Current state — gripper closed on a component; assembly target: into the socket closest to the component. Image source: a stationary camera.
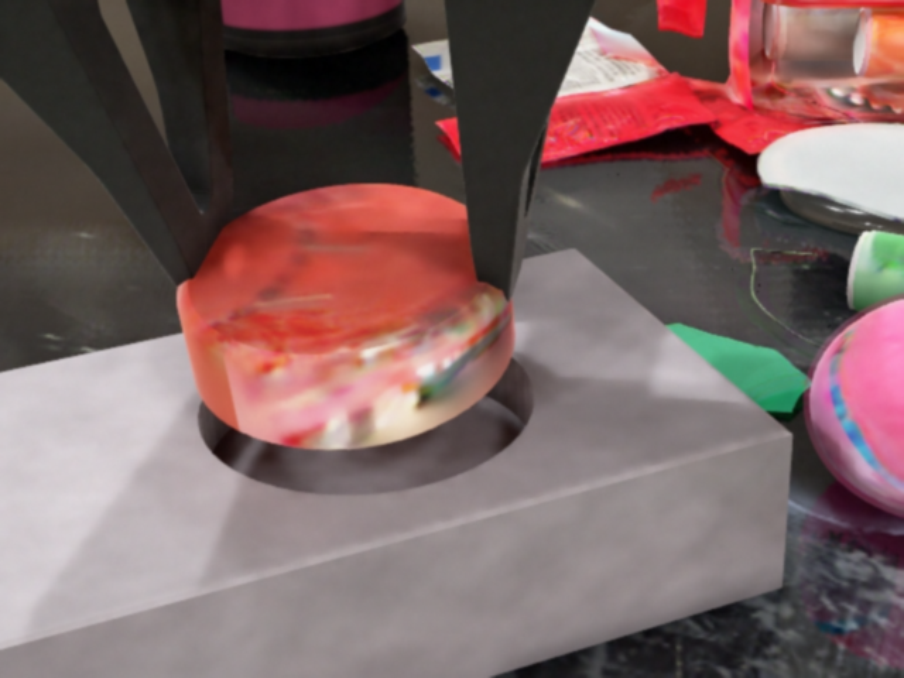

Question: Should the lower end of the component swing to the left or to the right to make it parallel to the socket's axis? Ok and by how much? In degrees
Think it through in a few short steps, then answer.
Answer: Lower end at (355, 354)
10 mm back along its center line: (347, 304)
If it were straight, that would be at (350, 299)
The difference has a component of 3.5 px to the left
At about 6.29 px/mm, that's 3.5 / 6.29 = 0.6 mm
Its back end leans asin(0.6 / 10) = 3° that way, so its lower end points to the right
Final answer: Left, 3°
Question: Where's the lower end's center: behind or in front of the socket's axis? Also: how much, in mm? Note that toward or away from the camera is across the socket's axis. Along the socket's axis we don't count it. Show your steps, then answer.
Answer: Lower end at (355, 354), socket at (366, 400)
Gap along the axis ≈ 6.2 mm
Pushed straight in, it lands at (358, 387)
Its miss has a component of 13.5 px away from the viewer
Scale that way ≈ 3.06 px/mm
Offset = 13.5 / 3.06 = 4.4 mm
Final answer: Behind, 4.4 mm
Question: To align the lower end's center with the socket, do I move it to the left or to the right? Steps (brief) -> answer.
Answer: Lower end at (355, 354), socket at (366, 400)
Gap along the axis ≈ 6.2 mm
Pushed straight in, it lands at (358, 387)
Its miss has a component of 7.3 px to the left
Scale that way ≈ 6.13 px/mm
Offset = 7.3 / 6.13 = 1.2 mm
Final answer: Right
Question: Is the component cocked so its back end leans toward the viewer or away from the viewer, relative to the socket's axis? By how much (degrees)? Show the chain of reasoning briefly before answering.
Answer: Lower end at (355, 354)
10 mm back along its center line: (347, 304)
If it were straight, that would be at (350, 299)
The difference has a component of 3.6 px toward the viewer
At about 2.81 px/mm, that's 3.6 / 2.81 = 1.3 mm
Its back end leans asin(1.3 / 10) = 7° that way, so its lower end points away from the viewer
Final answer: Toward, 7°
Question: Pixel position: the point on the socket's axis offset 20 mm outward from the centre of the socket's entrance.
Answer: (357, 290)
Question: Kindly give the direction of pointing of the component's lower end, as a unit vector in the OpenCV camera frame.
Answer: [0.09, 0.81, 0.58]
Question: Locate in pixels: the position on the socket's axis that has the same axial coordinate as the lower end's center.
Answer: (363, 367)
